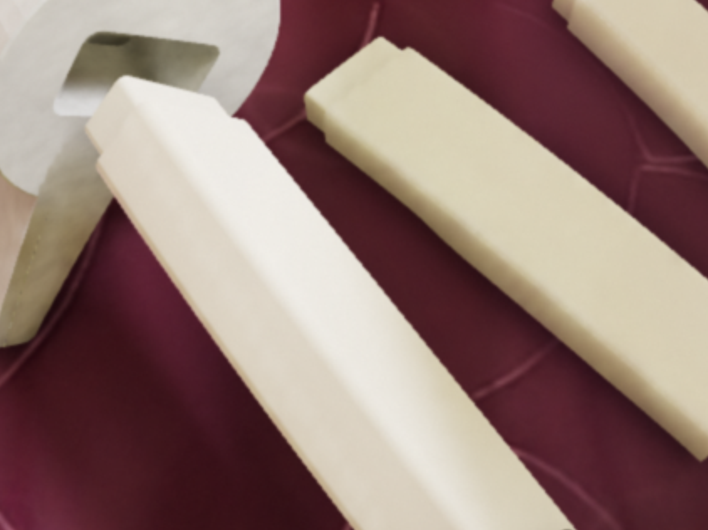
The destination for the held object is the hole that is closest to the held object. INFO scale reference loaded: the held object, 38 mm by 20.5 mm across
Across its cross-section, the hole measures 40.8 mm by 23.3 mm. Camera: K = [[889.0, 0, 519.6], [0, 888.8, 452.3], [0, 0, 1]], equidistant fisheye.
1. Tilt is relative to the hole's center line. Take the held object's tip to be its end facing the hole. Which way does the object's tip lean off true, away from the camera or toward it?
Toward

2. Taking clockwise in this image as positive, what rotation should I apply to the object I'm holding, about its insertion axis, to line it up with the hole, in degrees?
-9.1°

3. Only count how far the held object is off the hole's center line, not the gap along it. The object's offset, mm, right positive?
-2.3 mm

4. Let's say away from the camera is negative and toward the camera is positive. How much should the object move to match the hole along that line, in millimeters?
+1.8 mm
